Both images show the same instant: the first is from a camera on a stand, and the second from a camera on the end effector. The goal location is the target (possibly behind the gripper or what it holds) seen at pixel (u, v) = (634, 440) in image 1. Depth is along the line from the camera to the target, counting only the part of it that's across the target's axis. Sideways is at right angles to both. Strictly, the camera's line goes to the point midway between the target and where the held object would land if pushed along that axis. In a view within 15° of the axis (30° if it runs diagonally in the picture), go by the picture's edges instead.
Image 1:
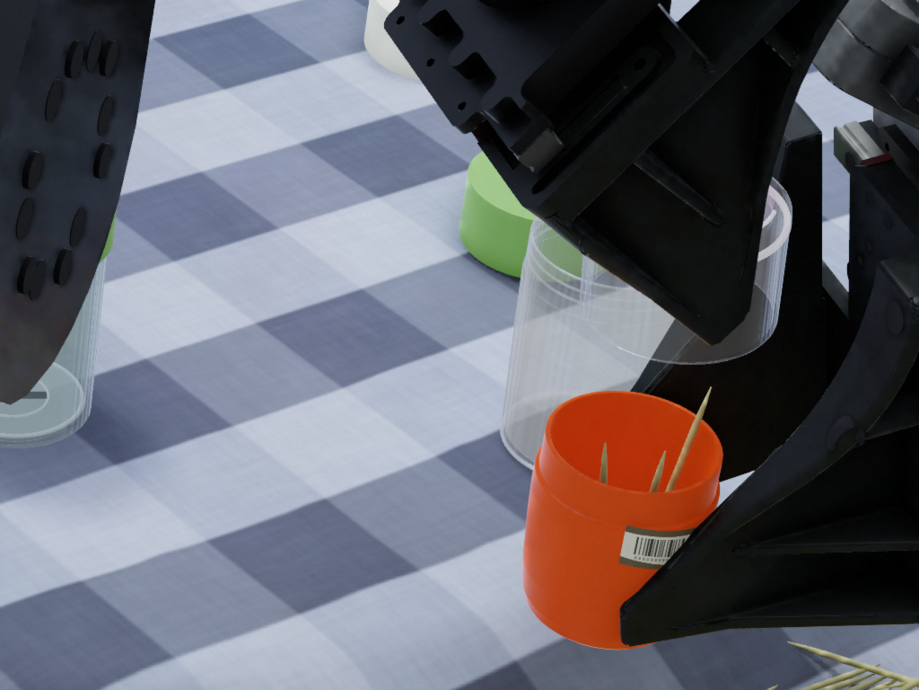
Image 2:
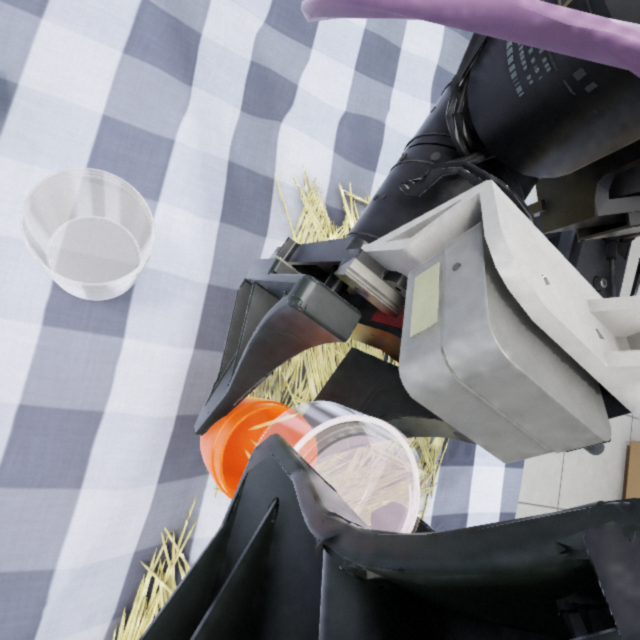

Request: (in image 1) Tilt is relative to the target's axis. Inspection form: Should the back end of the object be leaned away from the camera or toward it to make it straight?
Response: The back end should be leaned 2° away from the camera.
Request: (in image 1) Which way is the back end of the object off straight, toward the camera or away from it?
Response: Toward the camera, by 2°.
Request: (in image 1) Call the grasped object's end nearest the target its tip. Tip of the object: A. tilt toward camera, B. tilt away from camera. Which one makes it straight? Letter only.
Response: A
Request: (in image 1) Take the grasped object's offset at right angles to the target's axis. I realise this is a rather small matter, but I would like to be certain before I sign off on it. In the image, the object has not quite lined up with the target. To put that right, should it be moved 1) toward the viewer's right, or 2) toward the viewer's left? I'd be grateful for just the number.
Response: 2
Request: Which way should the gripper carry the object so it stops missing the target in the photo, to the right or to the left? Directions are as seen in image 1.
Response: It should carry it to the left.
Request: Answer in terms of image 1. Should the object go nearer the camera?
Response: Yes
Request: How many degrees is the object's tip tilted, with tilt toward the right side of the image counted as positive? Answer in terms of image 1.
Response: 4°
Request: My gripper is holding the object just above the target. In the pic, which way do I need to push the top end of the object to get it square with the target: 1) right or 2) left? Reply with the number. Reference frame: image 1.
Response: 1
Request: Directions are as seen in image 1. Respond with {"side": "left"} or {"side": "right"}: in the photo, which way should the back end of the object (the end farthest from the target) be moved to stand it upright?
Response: {"side": "right"}
